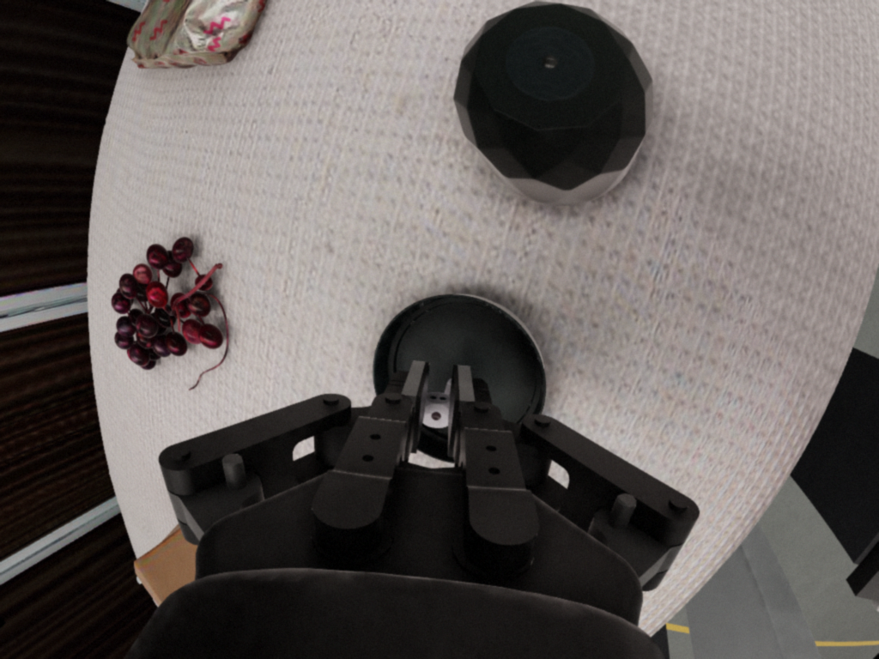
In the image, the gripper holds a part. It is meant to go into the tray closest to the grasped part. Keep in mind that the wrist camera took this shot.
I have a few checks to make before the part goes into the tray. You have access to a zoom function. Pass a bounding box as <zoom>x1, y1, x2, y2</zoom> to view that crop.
<zoom>290, 220, 590, 520</zoom>
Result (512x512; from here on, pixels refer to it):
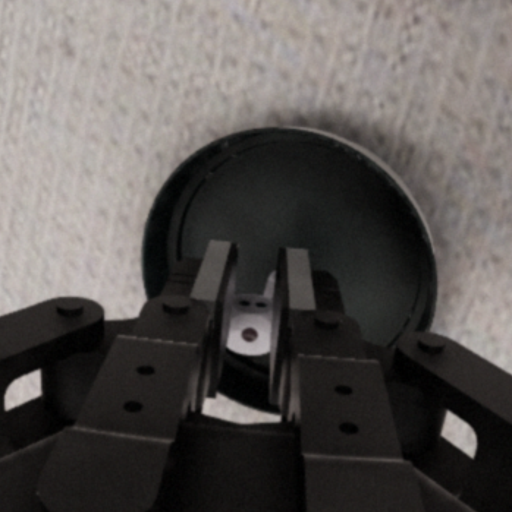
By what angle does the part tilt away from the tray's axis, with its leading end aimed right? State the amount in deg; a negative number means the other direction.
-16
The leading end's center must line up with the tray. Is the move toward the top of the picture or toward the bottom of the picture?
up
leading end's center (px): (251, 313)
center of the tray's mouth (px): (279, 283)
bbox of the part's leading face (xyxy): [228, 291, 276, 335]
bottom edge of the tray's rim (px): (277, 412)
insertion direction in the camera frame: [0.31, -0.20, 0.93]
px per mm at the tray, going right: 3.7
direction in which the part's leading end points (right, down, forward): [0.04, -0.28, 0.96]
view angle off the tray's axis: 26 deg
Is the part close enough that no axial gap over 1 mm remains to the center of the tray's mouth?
no
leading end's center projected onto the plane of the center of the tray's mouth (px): (258, 305)
